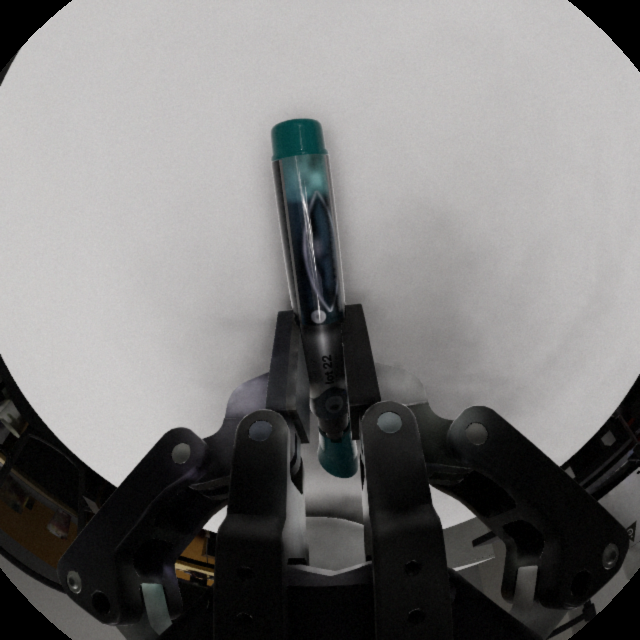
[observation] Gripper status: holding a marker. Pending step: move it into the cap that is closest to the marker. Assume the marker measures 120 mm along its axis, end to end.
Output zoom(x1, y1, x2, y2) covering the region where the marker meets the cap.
zoom(280, 380, 400, 500)
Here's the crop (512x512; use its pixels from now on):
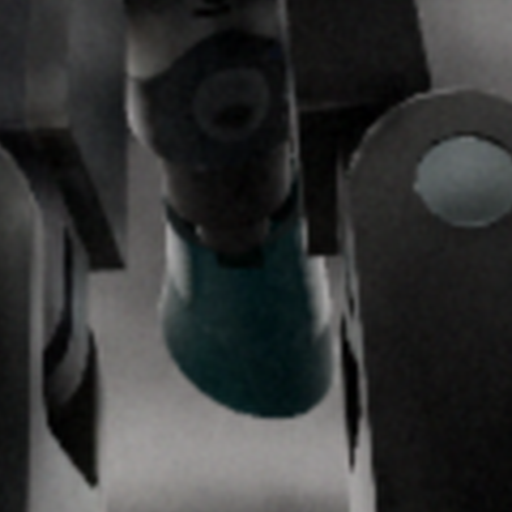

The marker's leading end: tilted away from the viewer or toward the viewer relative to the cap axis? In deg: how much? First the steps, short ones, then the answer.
If it were straight, the marker would be seen about 34° from end-on
It's seen about 37° from end-on
Its tail end leans 37 - 34 = 3° away from the viewer, so its leading end points toward the viewer
Final answer: Toward, 3°

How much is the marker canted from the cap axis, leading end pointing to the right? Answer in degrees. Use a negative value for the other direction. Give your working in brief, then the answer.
Leading end at (245, 260)
30 mm back along its center line: (221, 55)
If it were straight, that would be at (214, 68)
The difference has a component of 8.7 px to the right
At about 11.48 px/mm, that's 8.7 / 11.48 = 0.8 mm
Its tail end leans asin(0.8 / 30) = 2° that way, so its leading end points to the left
Final answer: -2

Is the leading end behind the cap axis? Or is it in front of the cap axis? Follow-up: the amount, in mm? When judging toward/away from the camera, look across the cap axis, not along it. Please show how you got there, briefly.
Leading end at (245, 260), cap at (236, 193)
Gap along the axis ≈ 0.8 mm
Pushed straight in, it lands at (246, 264)
Its miss has a component of 71.3 px toward the viewer
Scale that way ≈ 7.35 px/mm
Offset = 71.3 / 7.35 = 9.7 mm
Final answer: In front, 9.7 mm
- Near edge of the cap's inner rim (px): (244, 242)
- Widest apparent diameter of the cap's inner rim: 124 px
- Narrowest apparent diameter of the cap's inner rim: 95 px
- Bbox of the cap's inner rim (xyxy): [175, 146, 298, 243]
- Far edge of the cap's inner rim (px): (229, 147)
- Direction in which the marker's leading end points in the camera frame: [0.11, 0.88, 0.46]
